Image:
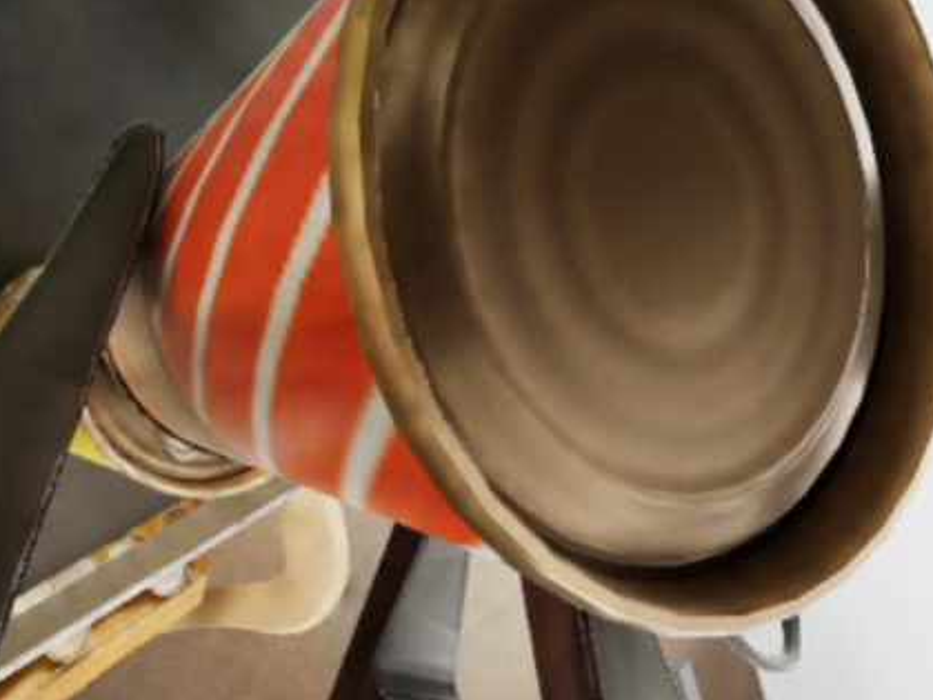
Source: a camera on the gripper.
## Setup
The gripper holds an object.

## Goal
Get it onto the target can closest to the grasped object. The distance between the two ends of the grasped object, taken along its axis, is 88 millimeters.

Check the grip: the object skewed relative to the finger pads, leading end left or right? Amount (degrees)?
0 degrees
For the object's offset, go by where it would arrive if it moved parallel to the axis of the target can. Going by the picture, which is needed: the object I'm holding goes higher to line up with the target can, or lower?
lower
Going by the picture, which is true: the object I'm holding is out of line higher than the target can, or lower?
higher
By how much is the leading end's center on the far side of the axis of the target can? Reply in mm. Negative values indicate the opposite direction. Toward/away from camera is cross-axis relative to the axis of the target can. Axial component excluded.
+4
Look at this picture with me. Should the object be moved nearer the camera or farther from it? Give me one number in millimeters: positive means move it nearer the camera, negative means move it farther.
+4 mm
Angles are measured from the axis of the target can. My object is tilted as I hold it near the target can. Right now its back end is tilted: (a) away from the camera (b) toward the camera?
b
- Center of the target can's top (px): (218, 345)
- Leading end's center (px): (253, 302)
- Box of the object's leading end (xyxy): [94, 149, 386, 457]
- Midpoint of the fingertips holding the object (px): (346, 234)
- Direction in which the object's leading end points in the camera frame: [-0.40, 0.06, 0.91]
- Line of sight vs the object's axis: 20 degrees
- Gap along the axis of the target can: 7 mm
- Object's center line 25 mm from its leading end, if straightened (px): (336, 289)
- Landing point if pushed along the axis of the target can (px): (234, 305)
